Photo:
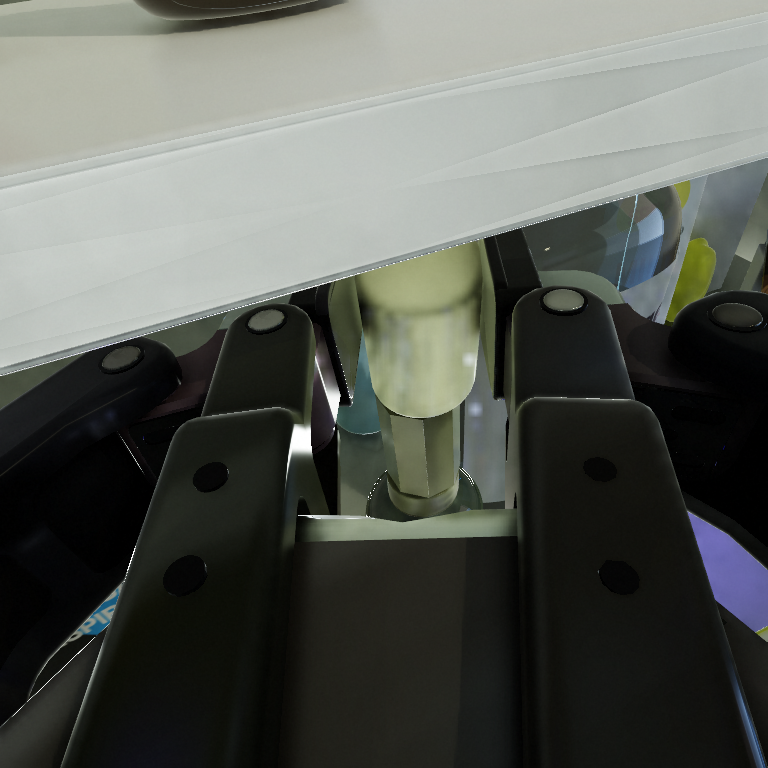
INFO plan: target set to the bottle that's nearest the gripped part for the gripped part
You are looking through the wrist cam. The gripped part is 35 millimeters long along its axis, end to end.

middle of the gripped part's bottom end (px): (423, 376)
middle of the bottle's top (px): (417, 389)
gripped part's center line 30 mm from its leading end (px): (416, 283)
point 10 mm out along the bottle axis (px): (414, 358)
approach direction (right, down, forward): [0.11, 0.73, 0.67]
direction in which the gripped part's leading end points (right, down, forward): [0.11, 0.59, 0.80]
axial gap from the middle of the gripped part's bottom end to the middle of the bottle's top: 4.1 mm
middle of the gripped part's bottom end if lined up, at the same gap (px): (416, 377)
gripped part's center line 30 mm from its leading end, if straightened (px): (415, 265)
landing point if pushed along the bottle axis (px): (424, 388)
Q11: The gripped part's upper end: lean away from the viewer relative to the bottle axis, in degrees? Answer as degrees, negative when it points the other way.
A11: -11
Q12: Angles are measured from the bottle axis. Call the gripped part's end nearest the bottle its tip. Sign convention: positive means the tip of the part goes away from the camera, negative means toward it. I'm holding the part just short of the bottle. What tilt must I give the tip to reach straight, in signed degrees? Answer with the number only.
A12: -11
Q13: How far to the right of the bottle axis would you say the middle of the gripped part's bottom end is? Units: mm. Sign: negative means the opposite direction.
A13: 1.7
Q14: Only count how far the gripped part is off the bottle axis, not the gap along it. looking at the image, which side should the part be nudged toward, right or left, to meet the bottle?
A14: left
